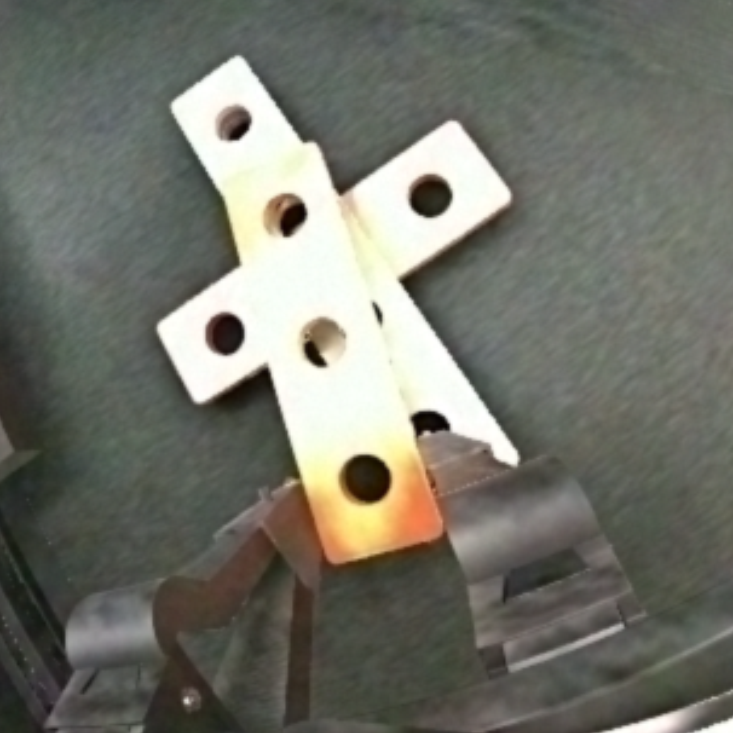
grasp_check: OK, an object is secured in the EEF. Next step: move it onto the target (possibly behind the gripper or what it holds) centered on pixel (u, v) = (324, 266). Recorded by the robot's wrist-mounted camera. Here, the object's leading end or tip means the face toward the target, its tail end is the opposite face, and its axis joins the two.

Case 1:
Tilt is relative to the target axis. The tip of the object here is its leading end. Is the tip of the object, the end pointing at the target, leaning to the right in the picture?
Yes

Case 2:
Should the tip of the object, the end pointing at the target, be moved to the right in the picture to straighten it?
No

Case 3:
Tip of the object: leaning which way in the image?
Right

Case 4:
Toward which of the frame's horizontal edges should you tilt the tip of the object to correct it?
Toward the top edge

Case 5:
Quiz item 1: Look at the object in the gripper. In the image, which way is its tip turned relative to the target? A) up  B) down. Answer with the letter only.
B

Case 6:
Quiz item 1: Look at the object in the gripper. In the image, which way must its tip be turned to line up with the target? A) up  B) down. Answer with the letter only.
A

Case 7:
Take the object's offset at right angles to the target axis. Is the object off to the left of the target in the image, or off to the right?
It's off to the right.

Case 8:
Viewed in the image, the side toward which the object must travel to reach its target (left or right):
Left

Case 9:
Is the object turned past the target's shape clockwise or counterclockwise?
clockwise

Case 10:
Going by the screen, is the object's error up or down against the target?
The error is down on the screen.

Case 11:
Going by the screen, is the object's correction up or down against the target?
The correction is up on the screen.
